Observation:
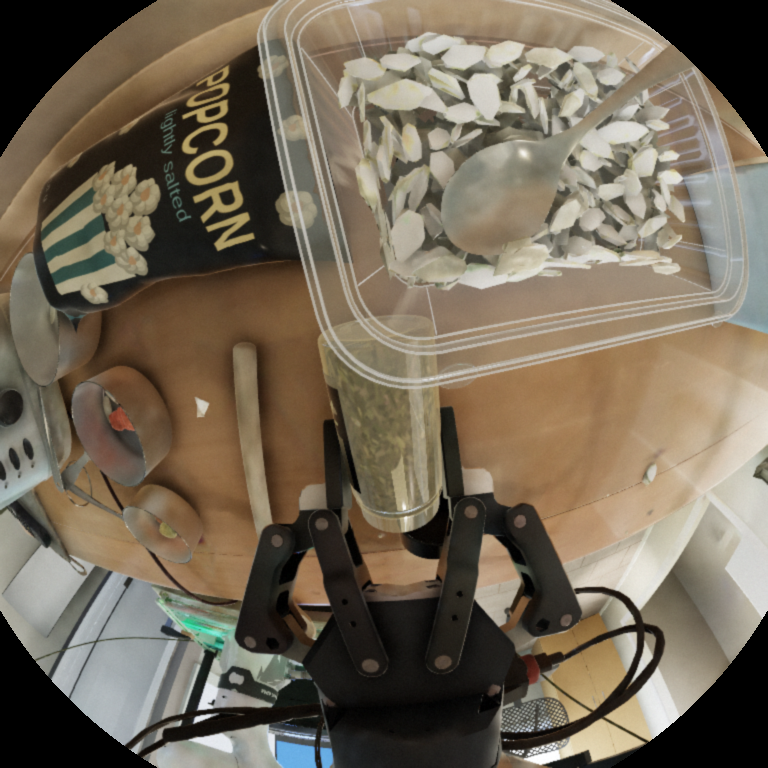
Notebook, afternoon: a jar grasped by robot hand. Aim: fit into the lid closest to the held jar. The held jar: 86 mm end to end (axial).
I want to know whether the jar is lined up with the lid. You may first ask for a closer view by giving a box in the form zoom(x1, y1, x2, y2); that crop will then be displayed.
zoom(240, 340, 580, 680)
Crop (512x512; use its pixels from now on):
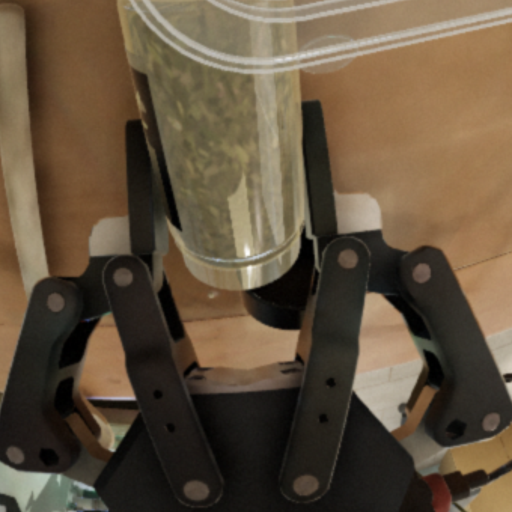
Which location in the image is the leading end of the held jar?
(241, 245)
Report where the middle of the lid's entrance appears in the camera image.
(299, 261)
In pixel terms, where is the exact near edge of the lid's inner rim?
(306, 306)
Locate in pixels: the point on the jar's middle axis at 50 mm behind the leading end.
(221, 111)
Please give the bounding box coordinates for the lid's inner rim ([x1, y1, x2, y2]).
[240, 224, 358, 306]
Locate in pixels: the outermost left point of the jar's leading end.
(183, 249)
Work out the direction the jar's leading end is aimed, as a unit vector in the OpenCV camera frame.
[0.13, 0.91, 0.39]
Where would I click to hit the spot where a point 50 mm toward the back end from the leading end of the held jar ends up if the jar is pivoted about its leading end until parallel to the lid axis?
(222, 106)
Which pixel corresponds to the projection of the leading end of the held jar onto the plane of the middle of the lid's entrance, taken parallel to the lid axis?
(245, 279)
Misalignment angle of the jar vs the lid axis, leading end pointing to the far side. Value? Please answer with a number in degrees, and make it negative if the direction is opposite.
+4
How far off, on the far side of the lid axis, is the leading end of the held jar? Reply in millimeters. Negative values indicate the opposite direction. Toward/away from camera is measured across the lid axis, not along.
-6
